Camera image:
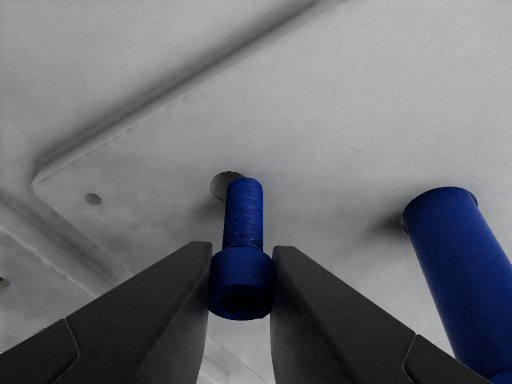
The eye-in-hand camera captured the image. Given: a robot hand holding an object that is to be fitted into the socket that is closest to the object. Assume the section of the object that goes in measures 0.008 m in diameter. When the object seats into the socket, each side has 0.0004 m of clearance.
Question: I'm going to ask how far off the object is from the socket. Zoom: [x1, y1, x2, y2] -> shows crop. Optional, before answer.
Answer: [150, 110, 360, 320]
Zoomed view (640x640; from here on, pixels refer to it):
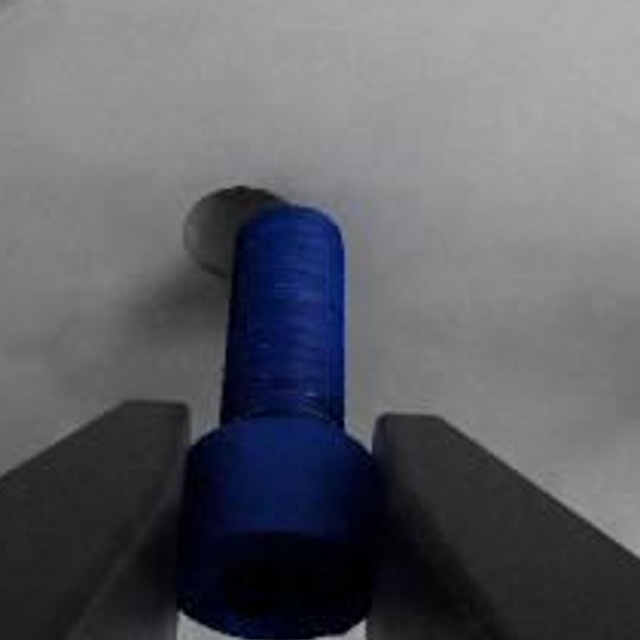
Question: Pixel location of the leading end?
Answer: (289, 245)
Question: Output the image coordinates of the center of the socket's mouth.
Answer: (243, 237)
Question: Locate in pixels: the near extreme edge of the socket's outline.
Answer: (245, 189)
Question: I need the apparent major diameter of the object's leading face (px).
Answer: 110
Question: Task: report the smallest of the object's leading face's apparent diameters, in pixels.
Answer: 78
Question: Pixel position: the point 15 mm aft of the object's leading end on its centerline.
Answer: (282, 408)
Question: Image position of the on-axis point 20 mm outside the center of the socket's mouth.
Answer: (227, 445)
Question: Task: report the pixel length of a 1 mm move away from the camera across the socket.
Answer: 10.5
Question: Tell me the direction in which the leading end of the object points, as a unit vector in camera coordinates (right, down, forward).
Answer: [0.01, -0.71, 0.71]
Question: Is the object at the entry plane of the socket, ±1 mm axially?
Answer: yes
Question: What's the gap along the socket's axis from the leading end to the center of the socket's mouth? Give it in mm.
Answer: 0.8 mm
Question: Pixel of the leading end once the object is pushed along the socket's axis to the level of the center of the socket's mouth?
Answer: (289, 238)
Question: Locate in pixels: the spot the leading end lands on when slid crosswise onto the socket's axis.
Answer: (243, 244)
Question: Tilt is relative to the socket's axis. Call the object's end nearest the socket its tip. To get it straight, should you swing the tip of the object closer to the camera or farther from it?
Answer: farther
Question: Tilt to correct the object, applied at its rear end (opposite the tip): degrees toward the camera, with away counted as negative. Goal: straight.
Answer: 5°
